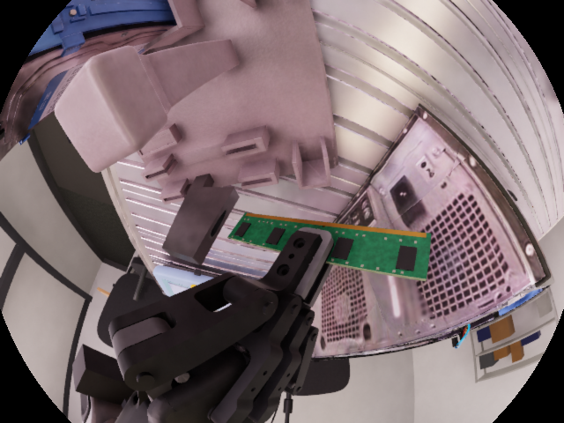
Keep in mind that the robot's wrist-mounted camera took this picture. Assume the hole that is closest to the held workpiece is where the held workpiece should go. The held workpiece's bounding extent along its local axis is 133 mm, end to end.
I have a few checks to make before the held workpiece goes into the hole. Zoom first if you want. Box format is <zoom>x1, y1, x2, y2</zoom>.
<zoom>190, 130, 340, 280</zoom>
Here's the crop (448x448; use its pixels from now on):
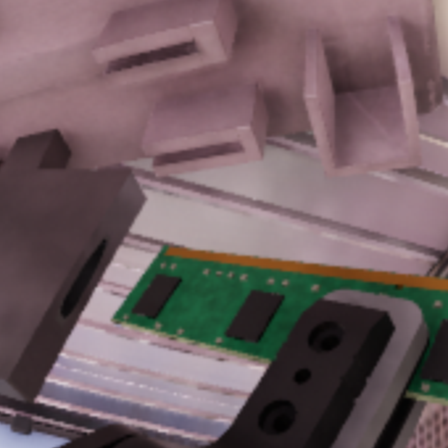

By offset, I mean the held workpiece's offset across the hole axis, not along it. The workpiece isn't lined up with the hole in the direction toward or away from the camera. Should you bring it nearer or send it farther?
Farther

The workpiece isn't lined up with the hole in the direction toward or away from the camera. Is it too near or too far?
Too near

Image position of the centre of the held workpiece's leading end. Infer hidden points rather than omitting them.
(139, 283)

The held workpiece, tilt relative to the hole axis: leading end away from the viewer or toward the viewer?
Away

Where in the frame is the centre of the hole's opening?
(84, 277)

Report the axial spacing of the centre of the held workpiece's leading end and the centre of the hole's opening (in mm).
21 mm

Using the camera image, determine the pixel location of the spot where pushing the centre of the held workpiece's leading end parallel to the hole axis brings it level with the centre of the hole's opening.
(79, 275)

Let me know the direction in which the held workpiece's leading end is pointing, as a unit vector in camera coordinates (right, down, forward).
[-0.79, -0.08, 0.61]

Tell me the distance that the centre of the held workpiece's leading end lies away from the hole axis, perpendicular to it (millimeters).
2 mm
